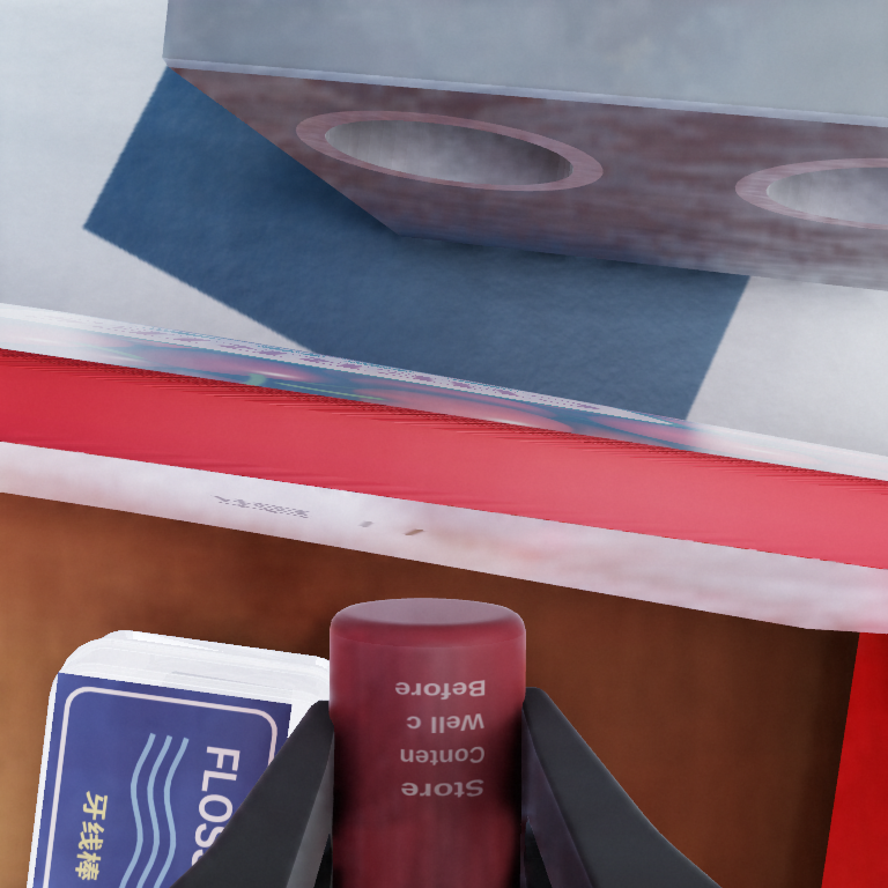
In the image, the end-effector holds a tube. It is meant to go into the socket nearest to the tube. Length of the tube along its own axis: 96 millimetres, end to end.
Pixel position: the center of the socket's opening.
(449, 156)

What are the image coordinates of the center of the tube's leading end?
(427, 610)

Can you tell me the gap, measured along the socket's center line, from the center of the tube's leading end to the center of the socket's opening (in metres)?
0.051

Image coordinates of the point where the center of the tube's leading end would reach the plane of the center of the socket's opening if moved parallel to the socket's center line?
(489, 161)

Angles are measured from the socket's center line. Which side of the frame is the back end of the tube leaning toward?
Right

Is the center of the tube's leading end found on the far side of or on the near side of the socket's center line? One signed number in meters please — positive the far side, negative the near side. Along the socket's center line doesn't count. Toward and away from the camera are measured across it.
0.000

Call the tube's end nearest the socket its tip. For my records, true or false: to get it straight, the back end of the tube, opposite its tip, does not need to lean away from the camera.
False
